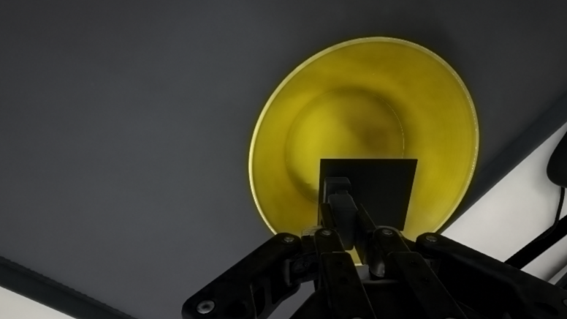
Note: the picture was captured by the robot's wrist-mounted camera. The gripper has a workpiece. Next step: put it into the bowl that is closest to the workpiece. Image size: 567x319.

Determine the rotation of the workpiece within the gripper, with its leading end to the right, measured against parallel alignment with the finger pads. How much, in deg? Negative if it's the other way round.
0
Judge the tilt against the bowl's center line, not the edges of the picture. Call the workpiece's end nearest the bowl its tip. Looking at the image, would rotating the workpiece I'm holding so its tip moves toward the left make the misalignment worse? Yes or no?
No
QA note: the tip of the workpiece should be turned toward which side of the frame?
Left
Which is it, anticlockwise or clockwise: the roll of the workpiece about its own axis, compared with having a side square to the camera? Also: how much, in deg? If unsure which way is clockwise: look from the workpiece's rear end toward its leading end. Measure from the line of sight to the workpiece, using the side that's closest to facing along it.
clockwise, 33 deg
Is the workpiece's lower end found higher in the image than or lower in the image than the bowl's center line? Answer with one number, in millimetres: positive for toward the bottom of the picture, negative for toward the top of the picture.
+19
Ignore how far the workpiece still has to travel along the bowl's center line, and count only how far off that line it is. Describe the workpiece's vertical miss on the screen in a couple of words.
Too far down
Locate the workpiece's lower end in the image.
(363, 196)
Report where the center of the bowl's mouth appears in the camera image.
(365, 171)
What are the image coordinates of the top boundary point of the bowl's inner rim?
(380, 41)
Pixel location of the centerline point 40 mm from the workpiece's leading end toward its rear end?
(378, 221)
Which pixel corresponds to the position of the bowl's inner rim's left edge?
(252, 173)
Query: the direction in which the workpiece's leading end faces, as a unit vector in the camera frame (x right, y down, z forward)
[0.01, -0.42, 0.91]
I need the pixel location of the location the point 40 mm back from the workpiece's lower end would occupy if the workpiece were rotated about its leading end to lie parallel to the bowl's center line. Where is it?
(383, 220)
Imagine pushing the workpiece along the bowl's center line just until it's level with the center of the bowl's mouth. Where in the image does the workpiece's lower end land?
(362, 194)
